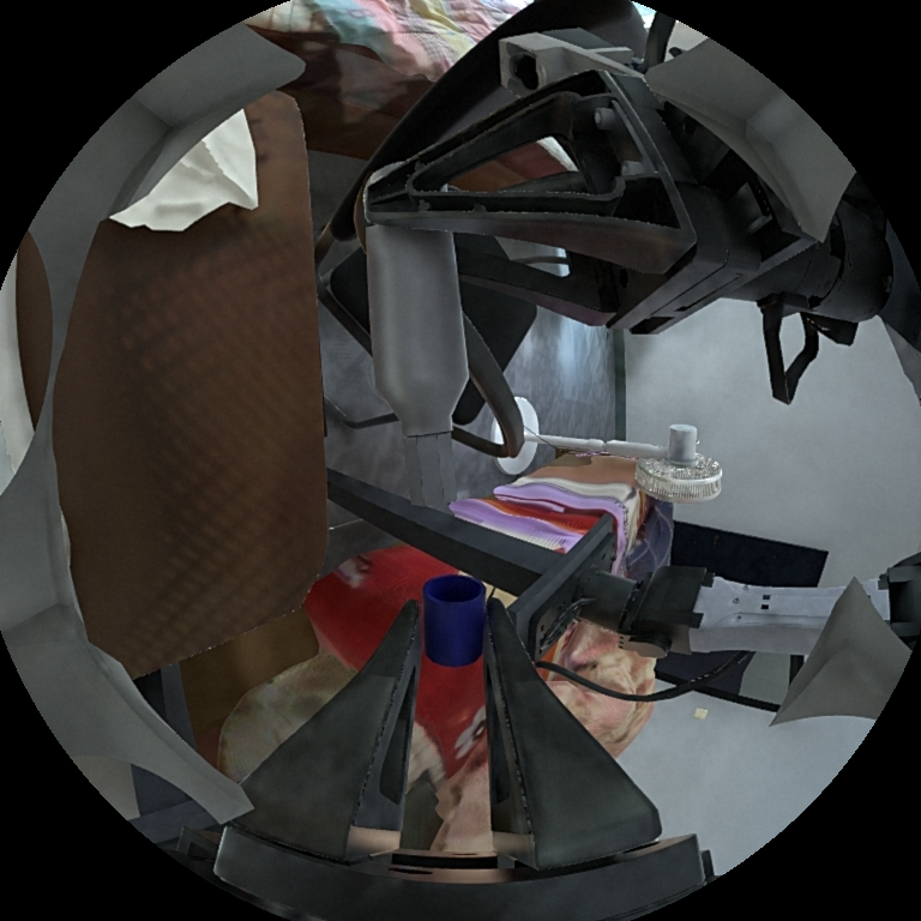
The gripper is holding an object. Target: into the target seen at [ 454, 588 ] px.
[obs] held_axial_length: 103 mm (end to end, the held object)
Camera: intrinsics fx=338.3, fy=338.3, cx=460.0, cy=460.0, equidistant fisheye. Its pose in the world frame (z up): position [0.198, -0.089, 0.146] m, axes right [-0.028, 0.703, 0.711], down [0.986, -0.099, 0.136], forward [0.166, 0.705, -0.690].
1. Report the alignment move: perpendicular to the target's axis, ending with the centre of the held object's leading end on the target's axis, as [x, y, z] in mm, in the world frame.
[-0.4, -1.5, 10.1]
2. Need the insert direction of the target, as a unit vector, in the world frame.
[1.00, -0.03, 0.04]
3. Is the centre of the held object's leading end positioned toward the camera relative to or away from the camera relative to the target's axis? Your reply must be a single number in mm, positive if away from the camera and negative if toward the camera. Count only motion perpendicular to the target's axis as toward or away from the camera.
8.4
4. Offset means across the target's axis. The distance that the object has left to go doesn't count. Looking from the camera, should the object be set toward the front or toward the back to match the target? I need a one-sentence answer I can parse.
It should be set toward the front.
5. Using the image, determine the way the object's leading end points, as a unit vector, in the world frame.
[0.99, 0.06, 0.12]
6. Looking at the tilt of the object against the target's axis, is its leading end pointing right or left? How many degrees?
right, 7 degrees
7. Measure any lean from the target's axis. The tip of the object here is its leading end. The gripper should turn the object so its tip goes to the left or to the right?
So the tip goes to the left.
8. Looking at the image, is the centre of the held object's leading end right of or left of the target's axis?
left
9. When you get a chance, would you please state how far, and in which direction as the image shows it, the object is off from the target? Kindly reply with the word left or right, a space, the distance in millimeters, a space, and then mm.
left 5.8 mm
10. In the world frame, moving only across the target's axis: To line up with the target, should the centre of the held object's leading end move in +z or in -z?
+z
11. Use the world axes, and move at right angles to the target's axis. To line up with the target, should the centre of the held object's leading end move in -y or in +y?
-y
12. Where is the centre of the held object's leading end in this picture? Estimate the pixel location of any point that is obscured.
[434, 499]
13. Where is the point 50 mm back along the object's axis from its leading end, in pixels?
[415, 322]
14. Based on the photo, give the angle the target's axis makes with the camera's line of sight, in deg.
61 degrees
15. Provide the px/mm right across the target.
3.6
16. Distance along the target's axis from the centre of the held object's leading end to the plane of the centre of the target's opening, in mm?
23.5 mm
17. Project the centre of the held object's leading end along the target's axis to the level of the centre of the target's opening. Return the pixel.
[434, 575]
